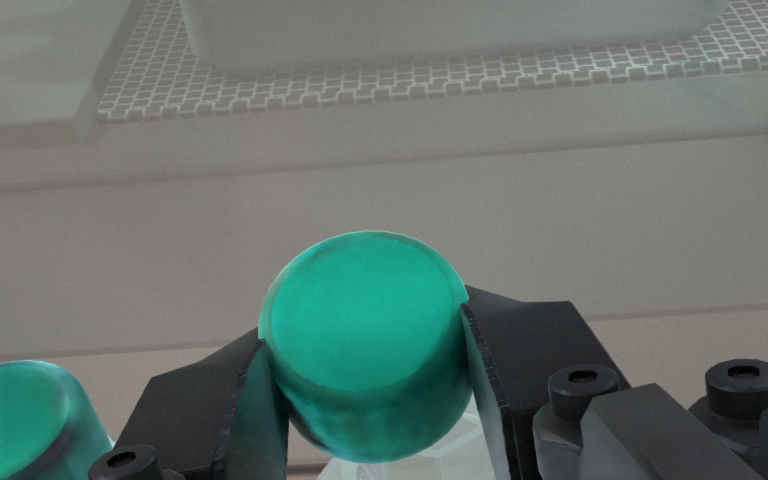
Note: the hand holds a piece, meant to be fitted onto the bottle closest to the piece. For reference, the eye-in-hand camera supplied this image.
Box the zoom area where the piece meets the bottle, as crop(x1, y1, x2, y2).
crop(150, 90, 540, 480)
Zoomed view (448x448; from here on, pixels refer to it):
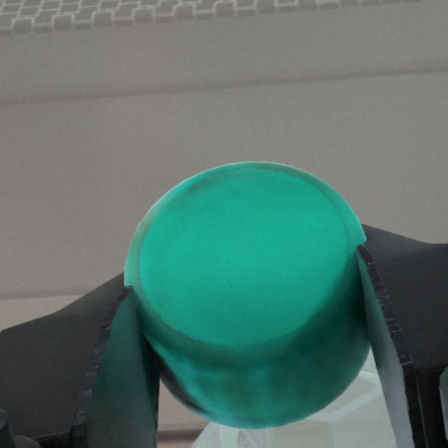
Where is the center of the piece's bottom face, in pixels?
[261, 323]
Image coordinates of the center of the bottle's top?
[314, 350]
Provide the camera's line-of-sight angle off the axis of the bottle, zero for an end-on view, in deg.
40
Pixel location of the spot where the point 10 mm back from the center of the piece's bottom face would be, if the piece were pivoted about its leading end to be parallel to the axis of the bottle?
[253, 271]
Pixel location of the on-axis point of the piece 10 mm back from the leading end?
[250, 284]
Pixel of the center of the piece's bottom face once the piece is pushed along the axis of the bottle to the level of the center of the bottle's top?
[267, 370]
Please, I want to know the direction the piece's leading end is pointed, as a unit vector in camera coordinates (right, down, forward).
[0.12, 0.61, 0.78]
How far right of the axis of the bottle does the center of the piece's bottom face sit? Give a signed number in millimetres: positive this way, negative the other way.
-7.0
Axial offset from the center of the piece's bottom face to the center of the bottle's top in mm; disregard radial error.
10.0 mm
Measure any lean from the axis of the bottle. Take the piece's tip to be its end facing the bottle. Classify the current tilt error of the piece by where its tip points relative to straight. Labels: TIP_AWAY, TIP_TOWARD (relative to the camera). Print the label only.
TIP_AWAY
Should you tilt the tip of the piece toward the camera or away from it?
toward
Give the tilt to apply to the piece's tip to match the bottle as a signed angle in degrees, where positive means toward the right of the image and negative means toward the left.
-3°
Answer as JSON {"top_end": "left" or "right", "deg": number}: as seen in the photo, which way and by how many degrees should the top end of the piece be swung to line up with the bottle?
{"top_end": "right", "deg": 3}
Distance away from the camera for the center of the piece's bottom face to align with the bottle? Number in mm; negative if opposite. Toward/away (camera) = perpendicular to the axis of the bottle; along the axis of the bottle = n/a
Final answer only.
+2.6
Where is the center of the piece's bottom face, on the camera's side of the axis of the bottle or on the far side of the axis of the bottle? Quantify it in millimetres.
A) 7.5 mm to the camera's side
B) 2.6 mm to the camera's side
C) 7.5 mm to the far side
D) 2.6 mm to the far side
B
